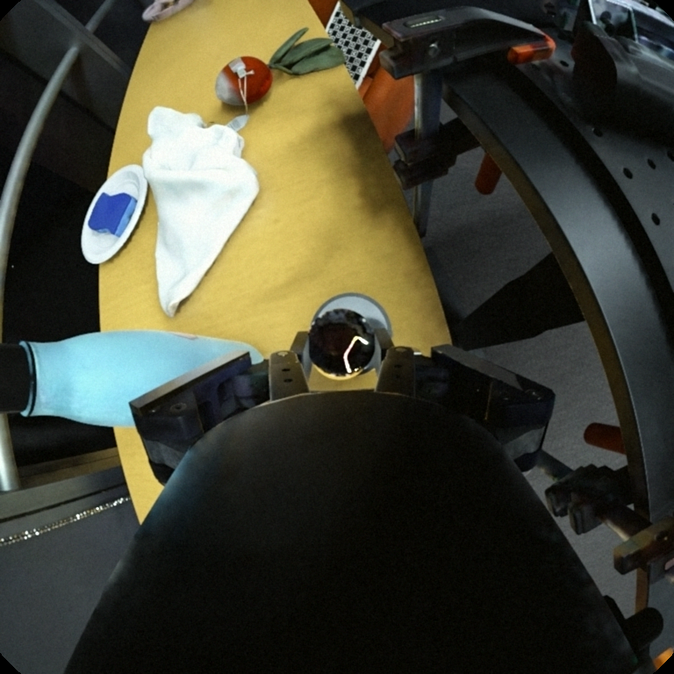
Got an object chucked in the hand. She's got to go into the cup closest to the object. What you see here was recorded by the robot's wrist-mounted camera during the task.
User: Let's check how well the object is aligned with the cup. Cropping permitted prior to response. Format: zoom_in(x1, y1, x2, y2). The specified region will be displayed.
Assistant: zoom_in(250, 240, 460, 450)
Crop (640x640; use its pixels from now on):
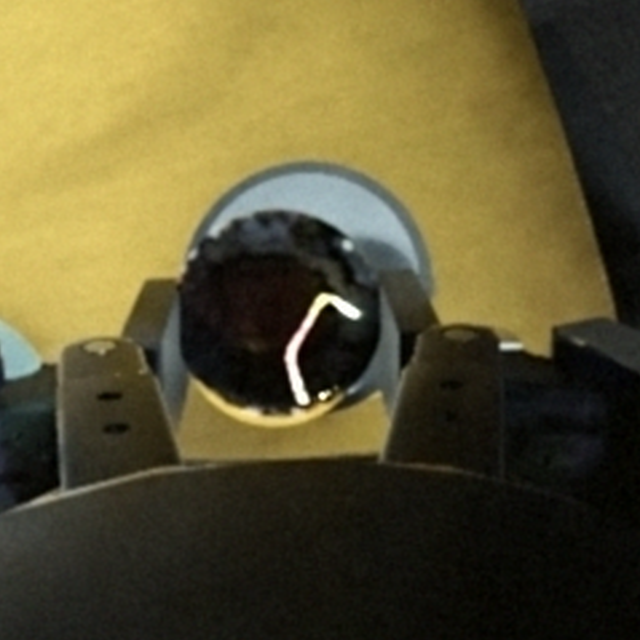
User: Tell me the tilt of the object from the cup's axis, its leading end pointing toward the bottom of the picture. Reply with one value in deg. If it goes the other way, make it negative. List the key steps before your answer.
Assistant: Leading end at [274, 334]
30 mm back along its center line: [279, 311]
If it were straight, that would be at [236, 326]
The difference has a component of 14.2 px toward the top of the picture
At about 5.72 px/mm, that's 14.2 / 5.72 = 2.5 mm
Its rear end leans asin(2.5 / 30) = 5° that way, so its leading end points toward the bottom of the picture
Final answer: +5
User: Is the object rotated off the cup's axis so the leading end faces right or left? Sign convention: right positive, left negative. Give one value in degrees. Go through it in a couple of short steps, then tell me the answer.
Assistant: Leading end at [274, 334]
30 mm back along its center line: [279, 311]
If it were straight, that would be at [236, 326]
The difference has a component of 41.7 px right
At about 5.59 px/mm, that's 41.7 / 5.59 = 7.5 mm
Its rear end leans asin(7.5 / 30) = 14° that way, so its leading end points left
Final answer: -14
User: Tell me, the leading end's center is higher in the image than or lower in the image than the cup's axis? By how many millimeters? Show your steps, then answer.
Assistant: Leading end at [274, 334], cup at [304, 287]
Gap along the axis ≈ 19.3 mm
Pushed straight in, it lands at [293, 338]
Its miss has a component of 51.3 px toward the bottom of the picture
Scale that way ≈ 4.44 px/mm
Offset = 51.3 / 4.44 = 11.6 mm
Final answer: lower, 11.6 mm
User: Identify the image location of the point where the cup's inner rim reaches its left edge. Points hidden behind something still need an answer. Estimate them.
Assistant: [193, 289]
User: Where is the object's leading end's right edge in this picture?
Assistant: [365, 336]
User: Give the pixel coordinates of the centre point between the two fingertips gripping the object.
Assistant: [279, 326]
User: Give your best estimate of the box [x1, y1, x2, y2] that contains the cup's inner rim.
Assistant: [194, 174, 419, 401]
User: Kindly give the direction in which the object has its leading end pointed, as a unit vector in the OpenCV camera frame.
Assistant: [-0.02, 0.17, 0.99]
